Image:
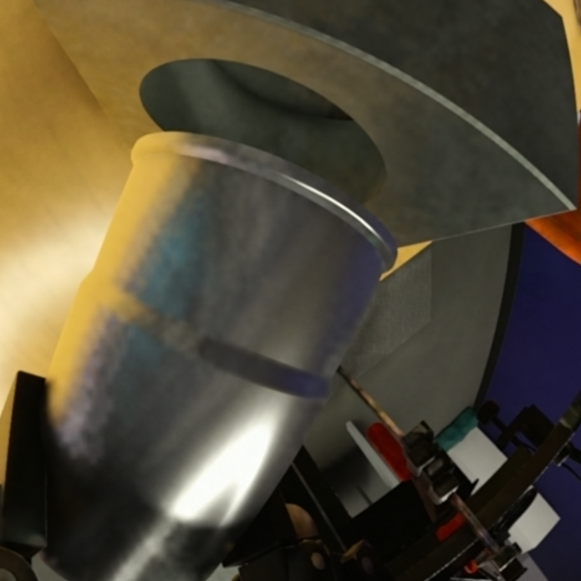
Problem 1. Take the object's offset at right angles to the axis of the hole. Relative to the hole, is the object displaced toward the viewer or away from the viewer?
Toward the viewer
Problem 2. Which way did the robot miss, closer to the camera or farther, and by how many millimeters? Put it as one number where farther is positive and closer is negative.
-4.7 mm
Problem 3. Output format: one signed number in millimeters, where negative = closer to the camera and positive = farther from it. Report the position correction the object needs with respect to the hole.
4.7
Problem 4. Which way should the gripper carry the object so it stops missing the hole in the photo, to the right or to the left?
It should carry it to the left.
